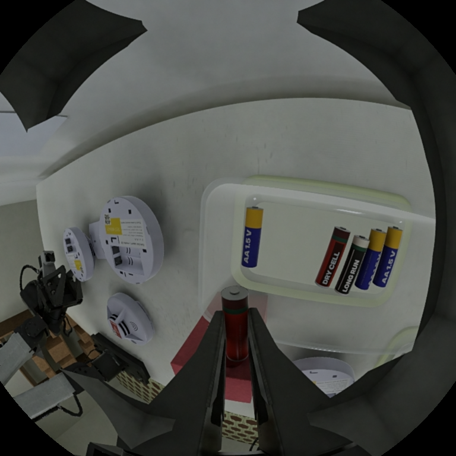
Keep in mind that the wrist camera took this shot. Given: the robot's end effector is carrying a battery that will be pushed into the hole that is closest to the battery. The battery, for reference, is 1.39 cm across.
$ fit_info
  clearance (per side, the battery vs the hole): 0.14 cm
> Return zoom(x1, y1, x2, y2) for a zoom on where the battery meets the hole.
zoom(160, 270, 270, 380)
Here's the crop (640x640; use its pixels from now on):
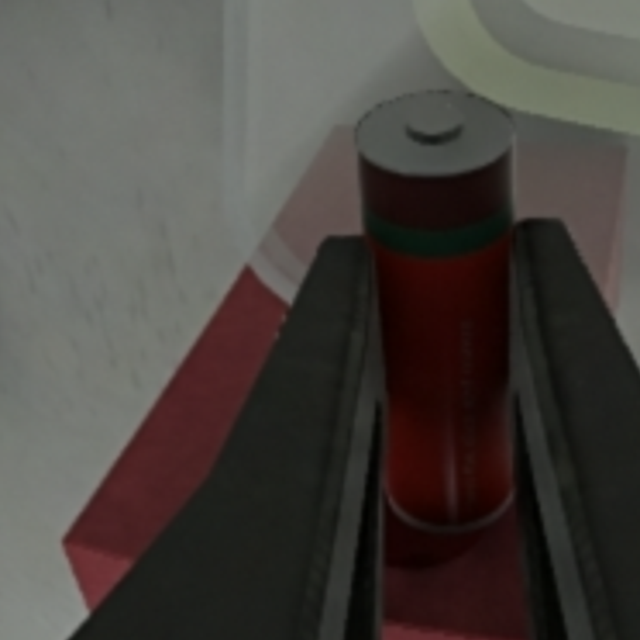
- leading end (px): (450, 487)
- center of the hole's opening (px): (412, 511)
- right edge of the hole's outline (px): (490, 506)
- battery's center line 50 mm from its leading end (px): (434, 119)
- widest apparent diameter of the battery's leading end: 127 px
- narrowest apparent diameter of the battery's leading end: 91 px
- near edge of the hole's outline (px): (414, 569)
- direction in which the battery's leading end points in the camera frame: [0.05, 0.97, 0.22]
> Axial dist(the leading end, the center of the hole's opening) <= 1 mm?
yes
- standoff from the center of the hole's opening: 0.8 mm
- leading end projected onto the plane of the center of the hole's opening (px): (450, 491)
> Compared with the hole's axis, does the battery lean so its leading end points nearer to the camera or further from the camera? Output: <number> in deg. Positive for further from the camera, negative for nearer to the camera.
1.3
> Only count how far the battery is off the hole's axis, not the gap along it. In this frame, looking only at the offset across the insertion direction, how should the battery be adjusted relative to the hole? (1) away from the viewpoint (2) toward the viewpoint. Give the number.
2
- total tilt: 1.3°
